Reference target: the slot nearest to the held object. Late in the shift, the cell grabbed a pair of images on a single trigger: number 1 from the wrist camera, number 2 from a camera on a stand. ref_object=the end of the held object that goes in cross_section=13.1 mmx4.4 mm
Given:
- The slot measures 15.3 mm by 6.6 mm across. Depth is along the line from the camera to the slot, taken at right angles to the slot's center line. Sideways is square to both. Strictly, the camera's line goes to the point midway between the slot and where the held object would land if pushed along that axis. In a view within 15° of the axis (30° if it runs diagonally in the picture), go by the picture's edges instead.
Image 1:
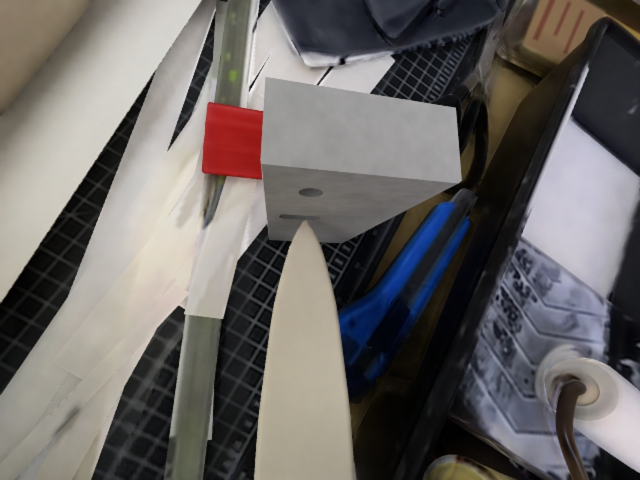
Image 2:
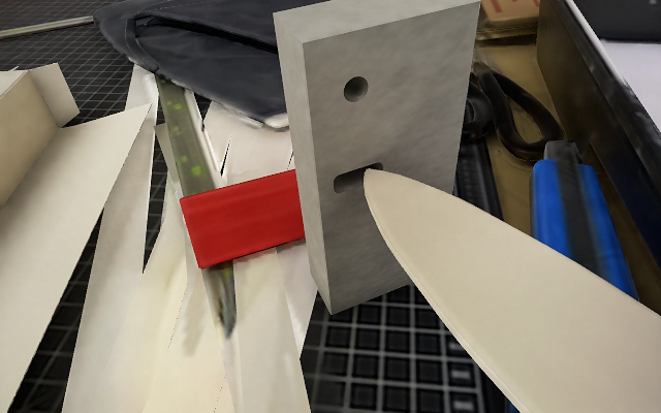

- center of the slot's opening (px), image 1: [300, 217]
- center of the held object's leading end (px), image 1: [305, 220]
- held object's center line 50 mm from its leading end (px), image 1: [304, 374]
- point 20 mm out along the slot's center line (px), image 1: [298, 271]
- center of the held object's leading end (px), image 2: [367, 174]
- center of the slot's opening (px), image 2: [358, 177]
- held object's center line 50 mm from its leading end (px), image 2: [481, 270]
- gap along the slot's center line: 2 mm
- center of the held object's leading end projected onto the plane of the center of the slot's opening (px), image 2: [364, 170]
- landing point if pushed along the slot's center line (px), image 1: [305, 216]

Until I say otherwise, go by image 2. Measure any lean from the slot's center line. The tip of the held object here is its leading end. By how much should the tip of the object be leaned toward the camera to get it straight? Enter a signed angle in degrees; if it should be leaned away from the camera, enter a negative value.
12.2°

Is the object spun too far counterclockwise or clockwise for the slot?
Counterclockwise

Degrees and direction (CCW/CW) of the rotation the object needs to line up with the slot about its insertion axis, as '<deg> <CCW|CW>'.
8.0 CW

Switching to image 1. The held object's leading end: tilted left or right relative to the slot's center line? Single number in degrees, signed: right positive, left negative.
-0.8
